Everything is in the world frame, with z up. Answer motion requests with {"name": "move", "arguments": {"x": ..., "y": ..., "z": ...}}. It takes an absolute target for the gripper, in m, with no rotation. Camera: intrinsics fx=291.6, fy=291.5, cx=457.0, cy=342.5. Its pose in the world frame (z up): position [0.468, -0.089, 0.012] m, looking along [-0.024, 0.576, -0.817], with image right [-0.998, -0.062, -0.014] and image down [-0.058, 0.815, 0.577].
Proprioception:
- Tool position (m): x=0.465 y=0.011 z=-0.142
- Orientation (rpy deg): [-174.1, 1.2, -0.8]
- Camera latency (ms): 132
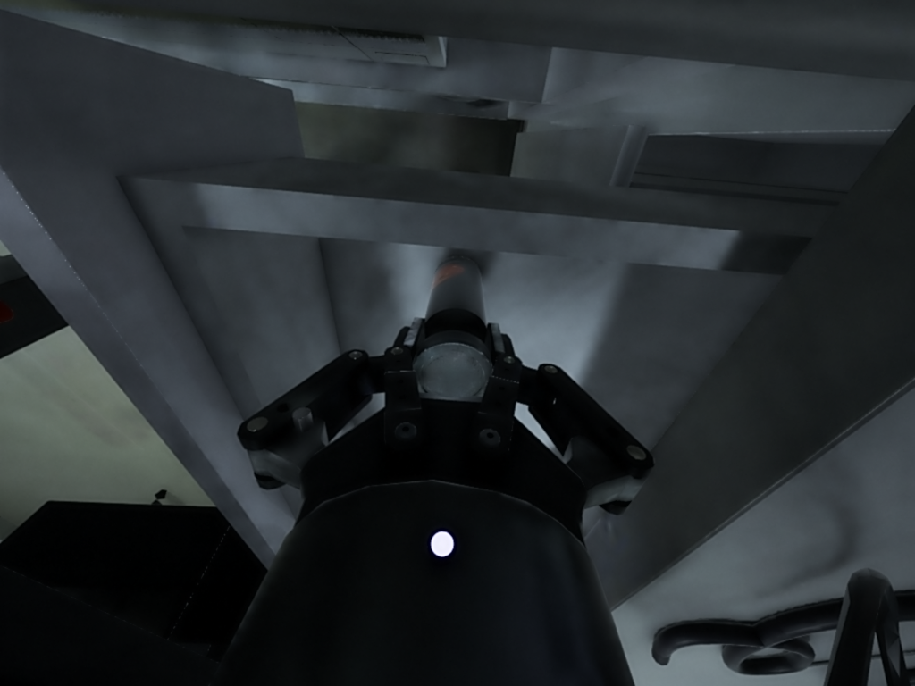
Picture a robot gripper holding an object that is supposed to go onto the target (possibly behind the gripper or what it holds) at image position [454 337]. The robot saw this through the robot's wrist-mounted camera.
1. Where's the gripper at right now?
x=0.465 y=0.011 z=-0.142

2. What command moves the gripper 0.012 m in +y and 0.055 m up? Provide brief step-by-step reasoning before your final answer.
Now at x=0.465 y=0.011 z=-0.142
Move by x=0.000 y=0.012 z=0.055
x: 0.465 + 0.000 = 0.465
y: 0.011 + 0.012 = 0.023
z: -0.142 + 0.055 = -0.087
Answer: {"name": "move", "arguments": {"x": 0.465, "y": 0.023, "z": -0.087}}

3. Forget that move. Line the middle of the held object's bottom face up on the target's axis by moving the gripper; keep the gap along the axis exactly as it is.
{"name": "move", "arguments": {"x": 0.464, "y": 0.013, "z": -0.142}}
